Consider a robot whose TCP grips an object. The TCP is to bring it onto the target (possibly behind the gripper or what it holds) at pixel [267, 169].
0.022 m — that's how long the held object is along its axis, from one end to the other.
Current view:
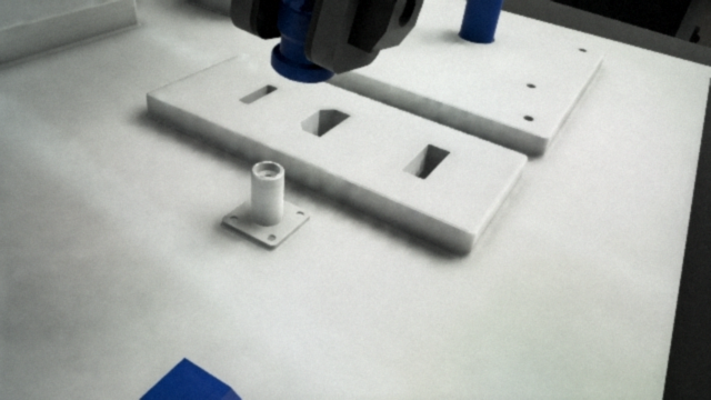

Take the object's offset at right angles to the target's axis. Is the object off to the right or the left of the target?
It's off to the right.
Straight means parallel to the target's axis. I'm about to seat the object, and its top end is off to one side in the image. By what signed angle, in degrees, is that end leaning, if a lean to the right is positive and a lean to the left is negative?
4°
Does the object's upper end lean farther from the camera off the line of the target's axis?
No
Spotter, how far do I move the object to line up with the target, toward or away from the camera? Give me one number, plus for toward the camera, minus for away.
-2 mm
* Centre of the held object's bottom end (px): [302, 68]
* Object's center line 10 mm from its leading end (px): [309, 24]
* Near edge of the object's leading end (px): [302, 83]
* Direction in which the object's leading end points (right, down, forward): [-0.19, 0.76, 0.63]
